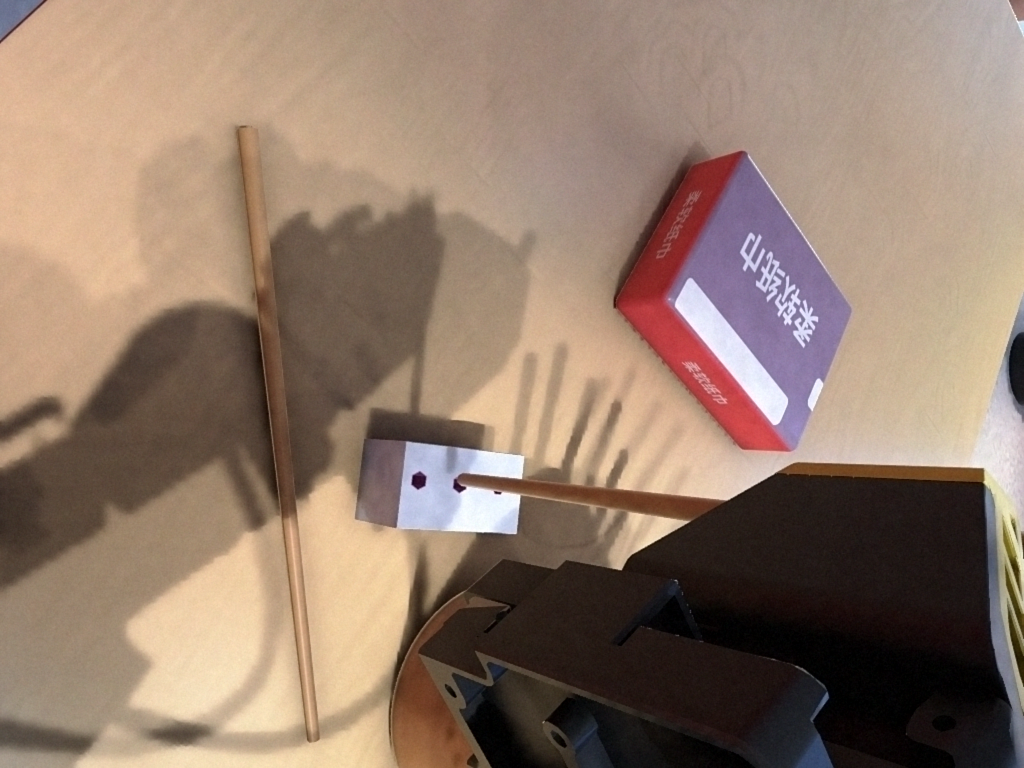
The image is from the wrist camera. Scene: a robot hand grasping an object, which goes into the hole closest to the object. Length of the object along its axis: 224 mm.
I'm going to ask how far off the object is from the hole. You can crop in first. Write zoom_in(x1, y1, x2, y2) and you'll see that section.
zoom_in(420, 420, 530, 530)
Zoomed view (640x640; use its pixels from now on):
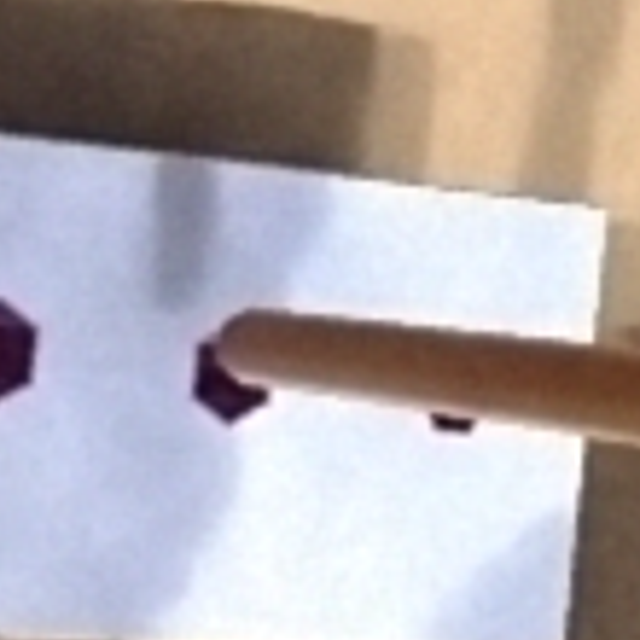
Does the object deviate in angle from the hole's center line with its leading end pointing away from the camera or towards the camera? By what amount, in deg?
Away, 3°
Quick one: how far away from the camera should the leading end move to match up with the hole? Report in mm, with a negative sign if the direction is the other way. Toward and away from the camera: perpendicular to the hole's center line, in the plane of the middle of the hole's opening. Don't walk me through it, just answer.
5.8
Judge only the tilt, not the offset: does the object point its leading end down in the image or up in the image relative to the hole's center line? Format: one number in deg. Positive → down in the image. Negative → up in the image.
0
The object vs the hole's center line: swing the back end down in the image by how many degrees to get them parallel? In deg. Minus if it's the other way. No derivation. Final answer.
0
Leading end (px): (246, 345)
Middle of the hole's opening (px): (233, 373)
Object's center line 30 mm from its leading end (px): (515, 380)
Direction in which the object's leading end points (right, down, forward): [-0.56, 0.03, 0.83]
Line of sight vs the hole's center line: 35°
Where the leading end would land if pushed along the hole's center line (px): (162, 335)
